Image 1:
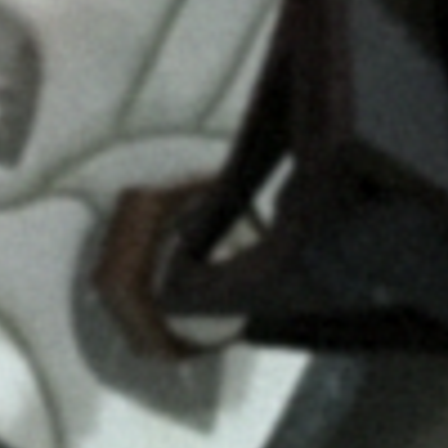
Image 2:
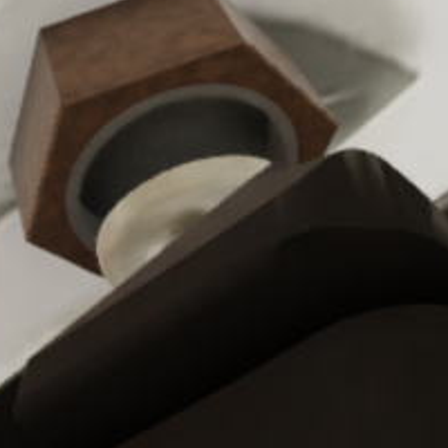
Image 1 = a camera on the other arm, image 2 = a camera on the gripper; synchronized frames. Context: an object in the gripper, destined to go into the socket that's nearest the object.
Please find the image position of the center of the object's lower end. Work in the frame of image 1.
[209, 277]
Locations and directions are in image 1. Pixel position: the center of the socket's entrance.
[208, 267]
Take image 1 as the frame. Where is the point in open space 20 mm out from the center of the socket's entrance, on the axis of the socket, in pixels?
[259, 273]
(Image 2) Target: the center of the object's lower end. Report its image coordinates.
[197, 222]
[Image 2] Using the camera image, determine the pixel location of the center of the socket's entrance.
[185, 184]
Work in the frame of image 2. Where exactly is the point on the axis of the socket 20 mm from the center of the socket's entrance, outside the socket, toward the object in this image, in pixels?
[233, 288]
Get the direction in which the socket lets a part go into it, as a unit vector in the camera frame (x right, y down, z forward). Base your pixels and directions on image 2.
[-0.36, -0.62, 0.70]
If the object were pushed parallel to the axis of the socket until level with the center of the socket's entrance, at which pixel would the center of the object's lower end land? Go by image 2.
[188, 201]
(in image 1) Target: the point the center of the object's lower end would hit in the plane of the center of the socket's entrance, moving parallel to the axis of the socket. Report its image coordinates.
[199, 276]
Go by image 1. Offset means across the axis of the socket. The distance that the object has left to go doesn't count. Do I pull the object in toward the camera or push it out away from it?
Push it out away from the camera, 2.7 mm.
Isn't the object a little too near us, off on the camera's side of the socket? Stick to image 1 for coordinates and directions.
Yes
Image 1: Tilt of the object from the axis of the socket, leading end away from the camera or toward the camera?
Away
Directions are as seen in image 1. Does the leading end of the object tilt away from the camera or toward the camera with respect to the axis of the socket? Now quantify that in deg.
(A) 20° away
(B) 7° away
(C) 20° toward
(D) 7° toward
B
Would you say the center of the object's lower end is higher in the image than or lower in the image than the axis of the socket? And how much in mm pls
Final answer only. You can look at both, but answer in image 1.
Lower, 2.4 mm
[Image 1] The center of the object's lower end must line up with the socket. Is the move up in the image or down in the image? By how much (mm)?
Up, 2.4 mm
